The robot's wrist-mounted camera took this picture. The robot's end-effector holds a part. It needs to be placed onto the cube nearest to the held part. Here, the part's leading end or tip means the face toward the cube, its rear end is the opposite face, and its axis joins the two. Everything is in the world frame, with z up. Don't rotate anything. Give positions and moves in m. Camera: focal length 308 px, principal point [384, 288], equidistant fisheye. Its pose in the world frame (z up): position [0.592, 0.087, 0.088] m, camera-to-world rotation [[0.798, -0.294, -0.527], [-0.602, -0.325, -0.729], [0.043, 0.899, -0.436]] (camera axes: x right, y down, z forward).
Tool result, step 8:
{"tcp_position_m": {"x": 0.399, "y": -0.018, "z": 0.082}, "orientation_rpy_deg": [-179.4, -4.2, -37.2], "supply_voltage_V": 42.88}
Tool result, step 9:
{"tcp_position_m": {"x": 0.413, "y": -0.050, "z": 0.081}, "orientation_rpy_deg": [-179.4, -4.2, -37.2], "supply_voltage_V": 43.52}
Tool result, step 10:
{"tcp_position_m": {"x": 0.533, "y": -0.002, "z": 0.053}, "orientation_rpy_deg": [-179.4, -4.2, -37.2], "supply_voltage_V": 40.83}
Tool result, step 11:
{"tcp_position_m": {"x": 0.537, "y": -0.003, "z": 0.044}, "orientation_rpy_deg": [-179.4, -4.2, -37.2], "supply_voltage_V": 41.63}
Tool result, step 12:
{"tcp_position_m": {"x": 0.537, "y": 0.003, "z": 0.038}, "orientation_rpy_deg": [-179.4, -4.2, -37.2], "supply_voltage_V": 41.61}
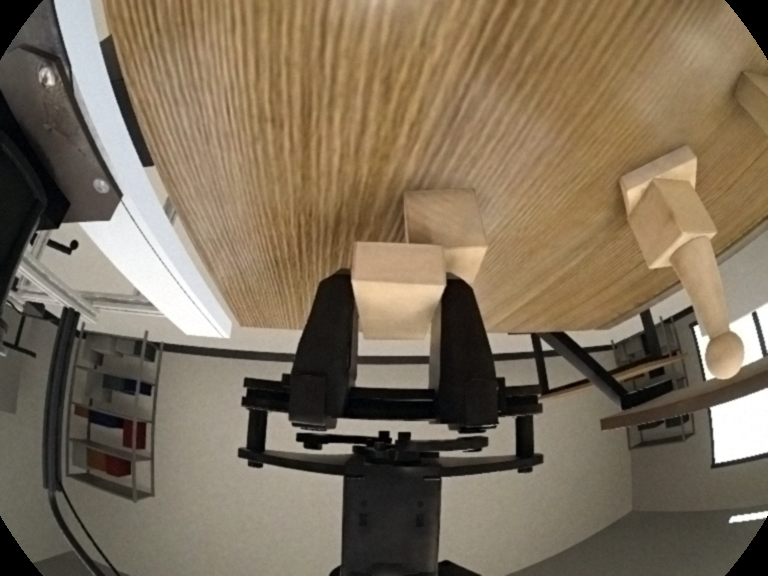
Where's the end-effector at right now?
{"x": 0.537, "y": 0.003, "z": 0.038}
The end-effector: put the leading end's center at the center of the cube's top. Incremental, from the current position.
{"x": 0.018, "y": -0.009, "z": -0.004}
